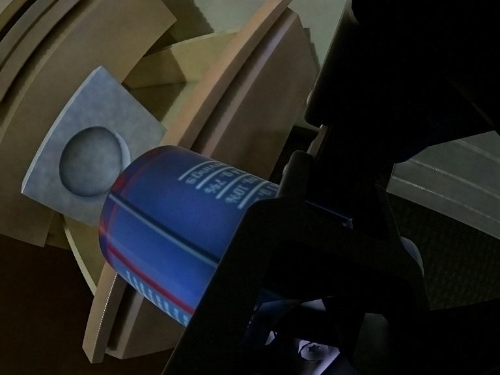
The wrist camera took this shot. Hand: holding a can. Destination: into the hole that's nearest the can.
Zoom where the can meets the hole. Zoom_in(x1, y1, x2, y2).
zoom_in(0, 80, 270, 350)
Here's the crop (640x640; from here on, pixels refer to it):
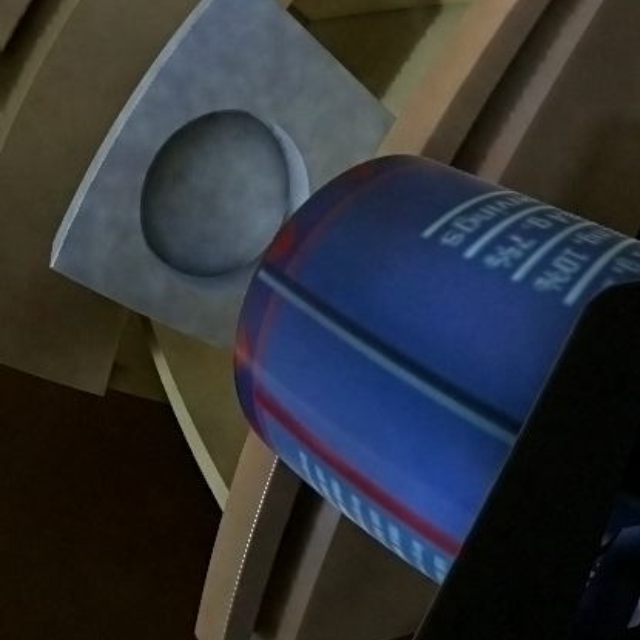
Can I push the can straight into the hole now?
Not yet. Tilt the can's back end 10° to the left and 11° toward the top of the picture, pivoting on its leading end. Shift the can 0.7 mm to the left. Then guide it straight in.
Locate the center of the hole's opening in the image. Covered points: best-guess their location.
[228, 205]
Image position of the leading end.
[370, 315]
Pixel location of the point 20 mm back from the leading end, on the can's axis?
[438, 356]
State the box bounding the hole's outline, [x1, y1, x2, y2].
[140, 110, 308, 295]
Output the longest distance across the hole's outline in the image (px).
189
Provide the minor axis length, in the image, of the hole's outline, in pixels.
165
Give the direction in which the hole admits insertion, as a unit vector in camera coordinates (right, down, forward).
[-0.81, -0.29, 0.52]
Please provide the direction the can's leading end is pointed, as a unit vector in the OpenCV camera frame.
[-0.88, -0.37, 0.29]
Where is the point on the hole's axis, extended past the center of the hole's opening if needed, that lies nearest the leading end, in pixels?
[367, 317]
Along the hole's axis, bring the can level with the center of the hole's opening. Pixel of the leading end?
[229, 204]
